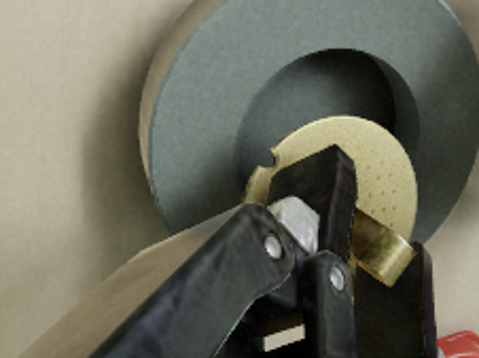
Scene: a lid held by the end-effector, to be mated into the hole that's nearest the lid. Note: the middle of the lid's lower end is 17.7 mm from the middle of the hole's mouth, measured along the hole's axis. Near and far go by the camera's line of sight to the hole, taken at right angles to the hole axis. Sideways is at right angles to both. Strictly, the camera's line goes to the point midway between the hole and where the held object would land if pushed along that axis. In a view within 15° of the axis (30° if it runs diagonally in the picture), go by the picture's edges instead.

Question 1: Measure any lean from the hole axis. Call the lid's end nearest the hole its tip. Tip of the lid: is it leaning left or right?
Left.
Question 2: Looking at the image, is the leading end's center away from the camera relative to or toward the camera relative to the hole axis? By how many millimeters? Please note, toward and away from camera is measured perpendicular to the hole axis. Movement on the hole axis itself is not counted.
away, 5.6 mm
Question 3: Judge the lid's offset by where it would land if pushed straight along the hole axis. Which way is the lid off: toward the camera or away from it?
Away from the camera, 5.6 mm.
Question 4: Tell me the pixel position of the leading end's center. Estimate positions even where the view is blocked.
[330, 219]
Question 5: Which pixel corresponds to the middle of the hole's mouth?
[331, 149]
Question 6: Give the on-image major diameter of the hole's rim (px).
200 px
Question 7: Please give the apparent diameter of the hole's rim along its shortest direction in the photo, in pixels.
171 px
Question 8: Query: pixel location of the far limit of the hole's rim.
[385, 207]
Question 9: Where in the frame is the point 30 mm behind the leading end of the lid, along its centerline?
[396, 253]
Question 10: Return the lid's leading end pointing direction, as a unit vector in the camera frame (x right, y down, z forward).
[-0.49, -0.24, 0.84]
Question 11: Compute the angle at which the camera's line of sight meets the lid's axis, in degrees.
36°
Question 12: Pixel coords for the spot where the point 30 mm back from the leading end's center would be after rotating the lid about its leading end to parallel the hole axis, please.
[377, 273]
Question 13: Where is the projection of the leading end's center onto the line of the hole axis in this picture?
[355, 171]
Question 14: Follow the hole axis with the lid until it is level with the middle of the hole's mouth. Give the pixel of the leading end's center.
[308, 194]
